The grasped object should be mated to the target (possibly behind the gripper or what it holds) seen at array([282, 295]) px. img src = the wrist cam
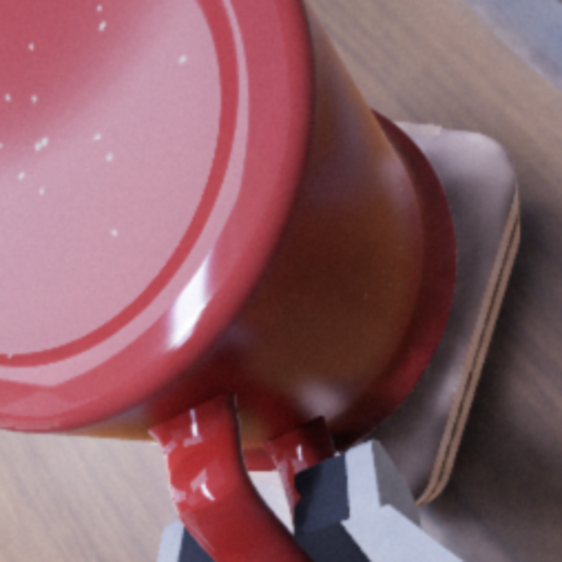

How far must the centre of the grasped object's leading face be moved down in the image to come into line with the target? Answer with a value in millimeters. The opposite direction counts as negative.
-0.1

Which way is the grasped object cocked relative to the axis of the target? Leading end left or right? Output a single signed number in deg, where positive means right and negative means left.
2
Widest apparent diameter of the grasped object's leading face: 387 px
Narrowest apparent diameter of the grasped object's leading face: 338 px
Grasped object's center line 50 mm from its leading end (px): (148, 214)
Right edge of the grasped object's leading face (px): (458, 257)
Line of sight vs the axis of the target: 24°
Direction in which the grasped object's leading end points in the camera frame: [0.43, 0.06, 0.90]
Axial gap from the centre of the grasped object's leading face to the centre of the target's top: 15.3 mm
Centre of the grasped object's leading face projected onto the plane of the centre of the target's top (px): (281, 296)
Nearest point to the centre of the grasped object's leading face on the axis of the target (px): (261, 281)
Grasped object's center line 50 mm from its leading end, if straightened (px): (158, 214)
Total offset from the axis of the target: 0.3 mm
